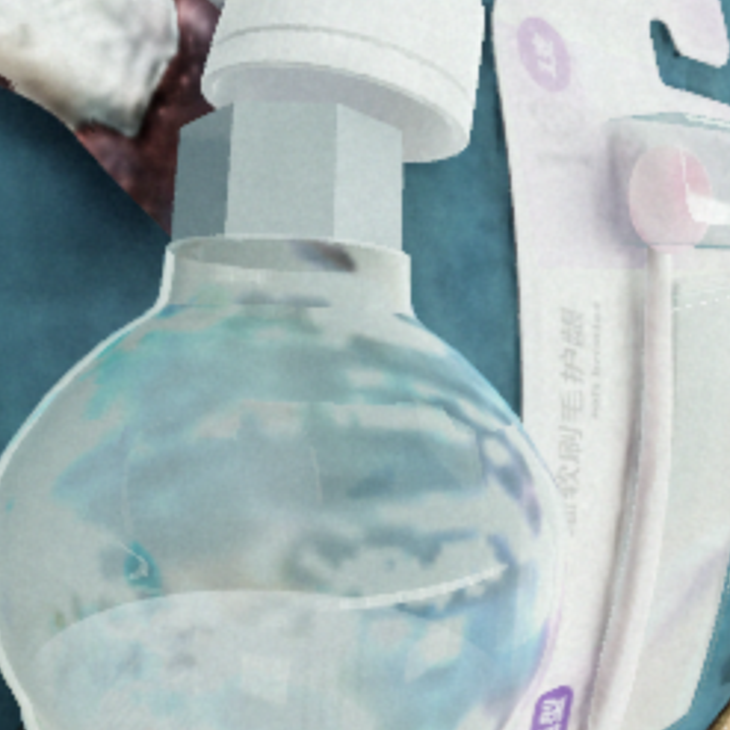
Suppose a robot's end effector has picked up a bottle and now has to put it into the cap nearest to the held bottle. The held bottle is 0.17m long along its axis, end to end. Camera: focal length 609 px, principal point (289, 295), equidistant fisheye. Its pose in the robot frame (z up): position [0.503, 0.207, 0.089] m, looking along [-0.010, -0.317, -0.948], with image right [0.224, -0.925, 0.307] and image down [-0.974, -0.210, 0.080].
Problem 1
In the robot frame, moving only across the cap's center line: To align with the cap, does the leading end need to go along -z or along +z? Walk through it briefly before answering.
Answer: Move right ≈ 3.8 mm, along [0.01, -0.95, 0.30]
Move to the far side ≈ -0.2 mm, along [-0.03, -0.30, -0.95]
z: 3.8 × 0.3 + -0.2 × -0.95 = 1.3 mm
=> +z
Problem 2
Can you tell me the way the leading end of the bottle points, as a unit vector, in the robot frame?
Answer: [0.98, 0.14, -0.14]
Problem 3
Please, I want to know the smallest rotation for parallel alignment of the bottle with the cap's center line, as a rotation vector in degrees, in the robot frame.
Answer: [0, -7, -8]
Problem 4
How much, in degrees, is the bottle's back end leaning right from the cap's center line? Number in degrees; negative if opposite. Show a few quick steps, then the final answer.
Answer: Leading end at (292, 142)
50 mm back along its center line: (273, 593)
If it were straight, that would be at (199, 571)
The difference has a component of 76.3 px right
At about 8.86 px/mm, that's 76.3 / 8.86 = 8.6 mm
Its back end leans asin(8.6 / 50) = 10° that way, so its leading end points left
=> 10
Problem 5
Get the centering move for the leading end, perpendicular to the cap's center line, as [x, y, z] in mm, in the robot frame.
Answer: [0.0, -3.6, 1.3]
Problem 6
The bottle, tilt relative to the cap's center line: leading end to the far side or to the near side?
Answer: far side
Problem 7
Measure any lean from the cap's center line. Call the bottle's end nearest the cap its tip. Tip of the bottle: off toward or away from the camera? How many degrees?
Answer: Away, 4°
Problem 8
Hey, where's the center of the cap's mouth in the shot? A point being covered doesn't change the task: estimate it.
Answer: (333, 119)
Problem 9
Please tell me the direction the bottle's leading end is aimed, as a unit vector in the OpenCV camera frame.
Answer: [0.04, -1.00, 0.08]
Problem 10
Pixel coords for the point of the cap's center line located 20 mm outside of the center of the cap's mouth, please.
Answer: (294, 294)
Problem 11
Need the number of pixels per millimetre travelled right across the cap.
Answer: 9.0
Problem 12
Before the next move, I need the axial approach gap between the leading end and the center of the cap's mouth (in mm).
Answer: 3.6
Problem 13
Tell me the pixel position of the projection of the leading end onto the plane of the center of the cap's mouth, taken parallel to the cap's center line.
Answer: (299, 112)
